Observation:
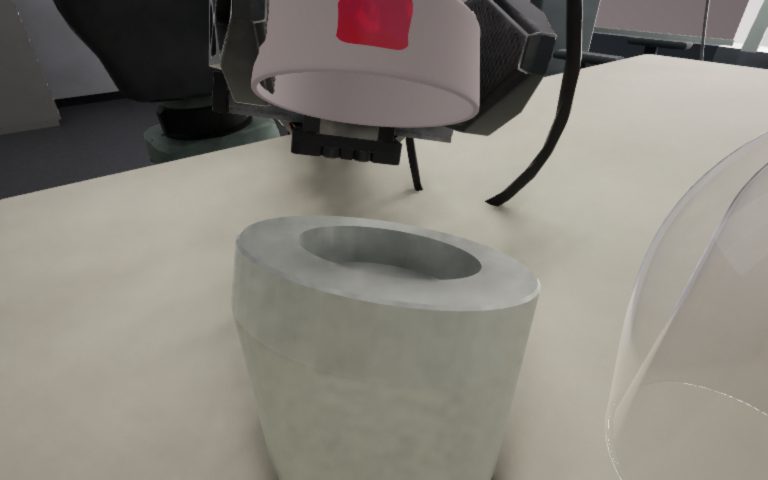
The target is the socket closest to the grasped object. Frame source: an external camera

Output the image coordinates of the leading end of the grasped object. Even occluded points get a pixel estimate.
[366, 106]

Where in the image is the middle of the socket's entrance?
[389, 248]

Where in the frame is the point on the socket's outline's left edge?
[299, 234]

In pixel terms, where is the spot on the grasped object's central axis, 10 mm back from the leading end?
[371, 49]

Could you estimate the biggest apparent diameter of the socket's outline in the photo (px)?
186

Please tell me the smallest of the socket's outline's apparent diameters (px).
46

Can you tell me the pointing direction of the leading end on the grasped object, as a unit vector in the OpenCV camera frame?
[-0.09, 0.99, 0.08]

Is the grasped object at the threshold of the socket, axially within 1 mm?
No

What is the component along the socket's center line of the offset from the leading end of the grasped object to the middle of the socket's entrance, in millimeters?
29

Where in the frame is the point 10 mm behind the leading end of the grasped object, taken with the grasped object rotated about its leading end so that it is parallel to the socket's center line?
[374, 47]

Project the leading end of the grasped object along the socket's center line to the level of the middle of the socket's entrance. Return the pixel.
[345, 256]

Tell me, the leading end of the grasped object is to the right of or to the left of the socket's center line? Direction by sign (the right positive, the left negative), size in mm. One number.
-9

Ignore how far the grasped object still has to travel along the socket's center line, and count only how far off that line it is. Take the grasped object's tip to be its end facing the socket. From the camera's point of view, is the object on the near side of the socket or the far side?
The near side.

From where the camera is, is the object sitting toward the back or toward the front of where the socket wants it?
front

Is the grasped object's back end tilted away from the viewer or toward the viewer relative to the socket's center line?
Away

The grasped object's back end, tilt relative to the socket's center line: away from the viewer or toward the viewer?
Away

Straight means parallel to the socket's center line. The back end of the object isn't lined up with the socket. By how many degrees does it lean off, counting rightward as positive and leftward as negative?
-4°

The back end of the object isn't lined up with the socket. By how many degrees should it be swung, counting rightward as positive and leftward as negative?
+4°
